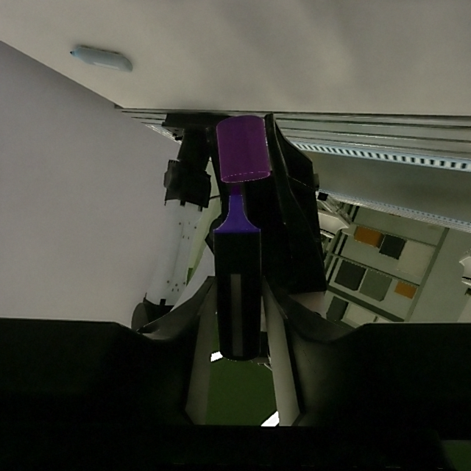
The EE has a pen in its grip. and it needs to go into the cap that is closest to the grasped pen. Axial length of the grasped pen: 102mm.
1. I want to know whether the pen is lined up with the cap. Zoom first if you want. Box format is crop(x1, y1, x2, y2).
crop(190, 130, 310, 250)
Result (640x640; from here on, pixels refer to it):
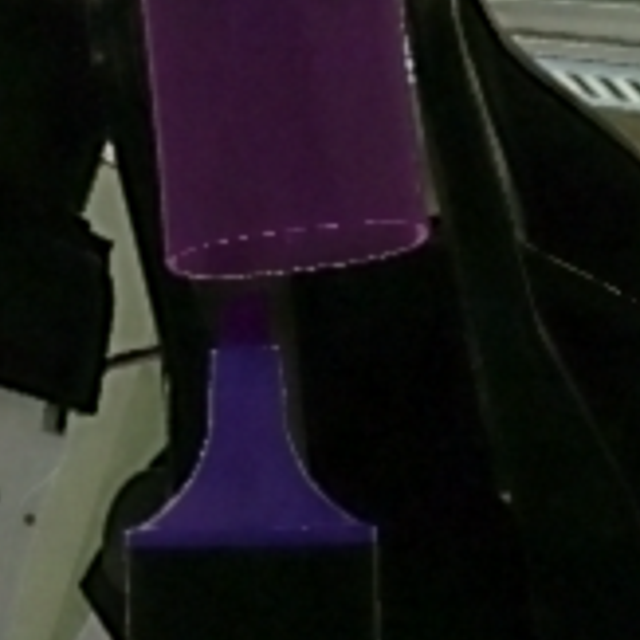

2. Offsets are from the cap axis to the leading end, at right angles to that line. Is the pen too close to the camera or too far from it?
Too far

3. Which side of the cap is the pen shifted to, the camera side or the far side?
The far side, 7.7 mm.

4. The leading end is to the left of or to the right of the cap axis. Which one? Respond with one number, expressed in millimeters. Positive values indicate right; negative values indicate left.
-5.9

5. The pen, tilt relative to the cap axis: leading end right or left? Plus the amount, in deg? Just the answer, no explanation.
5° right

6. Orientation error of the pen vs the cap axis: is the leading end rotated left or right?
right
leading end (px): (245, 288)
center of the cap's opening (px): (297, 251)
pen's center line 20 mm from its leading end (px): (249, 473)
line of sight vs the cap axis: 75°
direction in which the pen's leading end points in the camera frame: [-0.02, -1.00, -0.04]
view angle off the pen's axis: 81°
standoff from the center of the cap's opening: 1.3 mm
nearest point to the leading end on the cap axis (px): (298, 263)
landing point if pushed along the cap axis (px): (244, 276)
